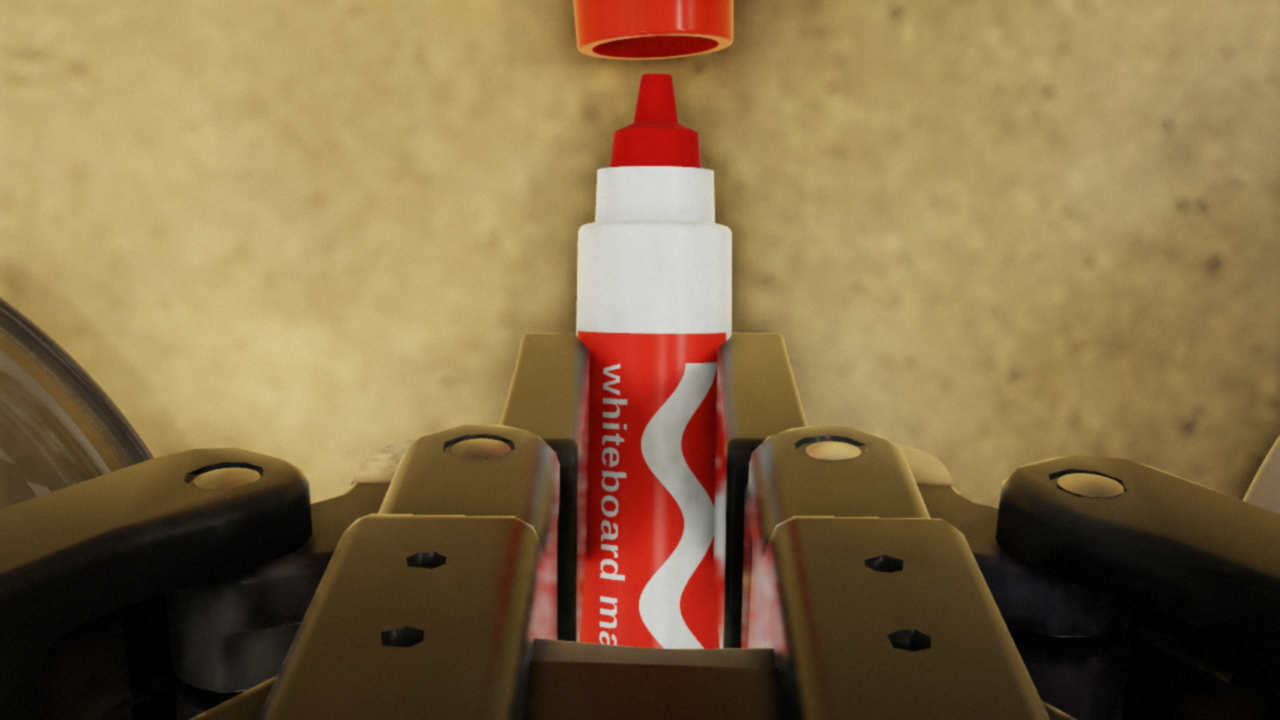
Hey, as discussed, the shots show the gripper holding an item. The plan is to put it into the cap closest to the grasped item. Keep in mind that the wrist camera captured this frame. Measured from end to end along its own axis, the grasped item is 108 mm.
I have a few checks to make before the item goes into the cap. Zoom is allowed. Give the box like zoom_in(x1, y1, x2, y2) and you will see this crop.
zoom_in(440, 0, 940, 500)
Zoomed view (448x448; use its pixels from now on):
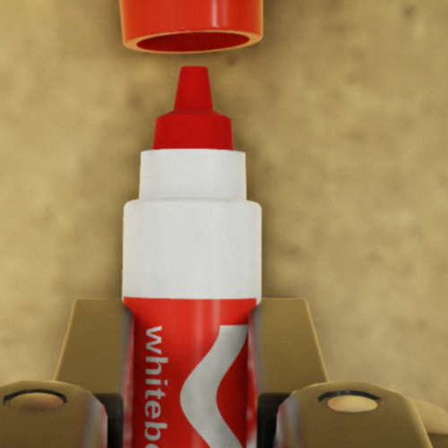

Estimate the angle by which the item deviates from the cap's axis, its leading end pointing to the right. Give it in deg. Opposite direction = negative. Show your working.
Leading end at (194, 67)
30 mm back along its center line: (191, 322)
If it were straight, that would be at (205, 321)
The difference has a component of 14.0 px to the left
At about 8.4 px/mm, that's 14.0 / 8.4 = 1.7 mm
Its tail end leans asin(1.7 / 30) = 3° that way, so its leading end points to the right
Answer: 3
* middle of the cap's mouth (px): (193, 42)
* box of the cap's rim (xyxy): [135, 31, 249, 51]
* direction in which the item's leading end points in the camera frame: [0.01, -1.00, -0.05]
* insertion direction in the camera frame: [-0.05, -1.00, -0.05]
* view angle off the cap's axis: 81 degrees
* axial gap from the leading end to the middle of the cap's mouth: 2.9 mm
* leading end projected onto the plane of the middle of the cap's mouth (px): (192, 42)
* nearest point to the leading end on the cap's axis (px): (194, 67)
